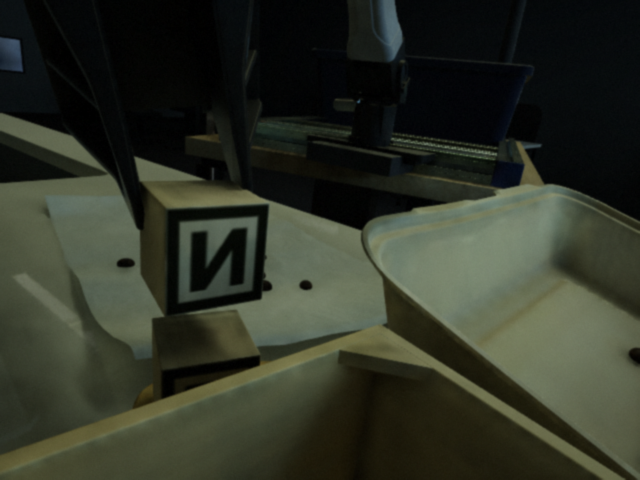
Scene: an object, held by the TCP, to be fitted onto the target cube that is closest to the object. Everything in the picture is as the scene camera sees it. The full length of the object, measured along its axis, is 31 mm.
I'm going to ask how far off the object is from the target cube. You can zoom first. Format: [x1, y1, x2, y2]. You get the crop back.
[30, 150, 360, 480]
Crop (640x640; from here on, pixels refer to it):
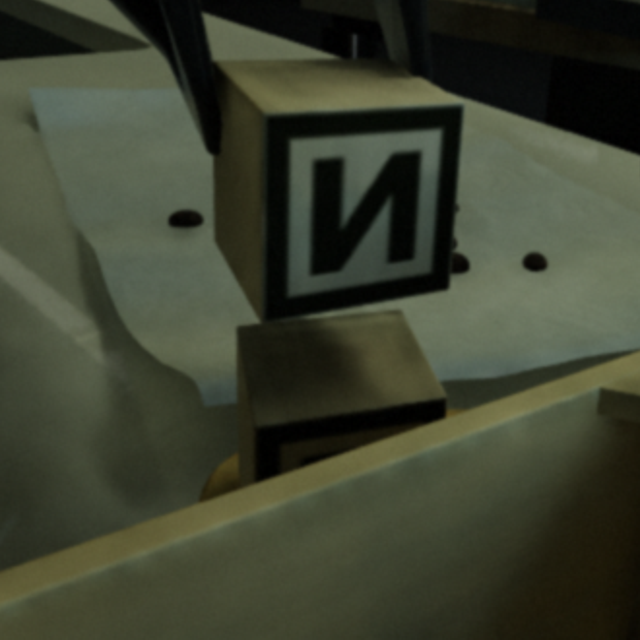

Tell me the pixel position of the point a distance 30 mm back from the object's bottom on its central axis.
[332, 84]

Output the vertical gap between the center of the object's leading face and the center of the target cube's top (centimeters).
1.56 cm

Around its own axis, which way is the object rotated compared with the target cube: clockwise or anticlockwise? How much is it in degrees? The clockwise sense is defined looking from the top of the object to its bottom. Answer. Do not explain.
Anticlockwise, 8°

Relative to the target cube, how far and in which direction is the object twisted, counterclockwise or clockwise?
It's twisted 8° counterclockwise.

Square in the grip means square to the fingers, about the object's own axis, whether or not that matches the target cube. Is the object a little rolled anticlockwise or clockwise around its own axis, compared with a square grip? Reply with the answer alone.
Anticlockwise

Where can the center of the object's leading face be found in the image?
[329, 266]

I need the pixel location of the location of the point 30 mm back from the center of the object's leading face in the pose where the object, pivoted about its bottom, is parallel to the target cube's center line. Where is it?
[333, 84]

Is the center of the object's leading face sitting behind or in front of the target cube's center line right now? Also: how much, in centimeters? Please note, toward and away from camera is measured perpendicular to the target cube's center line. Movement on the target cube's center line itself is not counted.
Behind, 0.24 cm

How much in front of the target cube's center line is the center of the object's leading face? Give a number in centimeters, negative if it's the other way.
-0.24

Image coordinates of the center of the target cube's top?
[337, 358]

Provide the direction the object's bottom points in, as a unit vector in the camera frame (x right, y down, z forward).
[-0.11, 0.94, 0.33]

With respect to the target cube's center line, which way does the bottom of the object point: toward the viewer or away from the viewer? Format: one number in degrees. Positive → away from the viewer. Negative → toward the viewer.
0

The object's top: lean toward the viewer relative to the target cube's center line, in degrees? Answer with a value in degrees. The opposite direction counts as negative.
0

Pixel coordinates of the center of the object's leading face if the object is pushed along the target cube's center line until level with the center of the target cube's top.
[326, 350]

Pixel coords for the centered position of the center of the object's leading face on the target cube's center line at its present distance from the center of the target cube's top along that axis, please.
[340, 272]

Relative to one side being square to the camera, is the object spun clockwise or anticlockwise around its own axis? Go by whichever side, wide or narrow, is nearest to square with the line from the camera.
Anticlockwise
